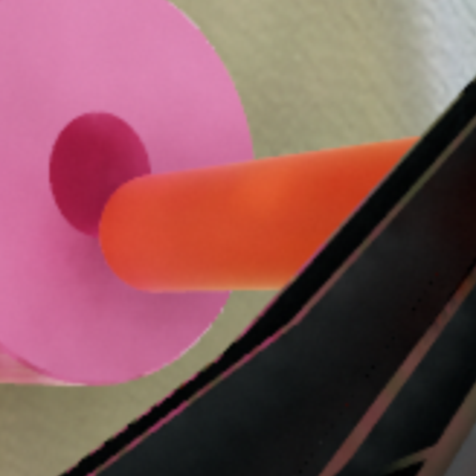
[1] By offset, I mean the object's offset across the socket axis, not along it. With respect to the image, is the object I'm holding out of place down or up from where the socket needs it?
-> down
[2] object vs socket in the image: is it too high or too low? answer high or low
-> low
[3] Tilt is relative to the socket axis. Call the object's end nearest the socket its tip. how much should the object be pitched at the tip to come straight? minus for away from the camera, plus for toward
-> +14°
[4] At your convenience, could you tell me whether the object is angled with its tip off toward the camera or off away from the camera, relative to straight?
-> Away
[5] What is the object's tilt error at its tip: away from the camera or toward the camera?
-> The tip is off by 14° away from the camera.
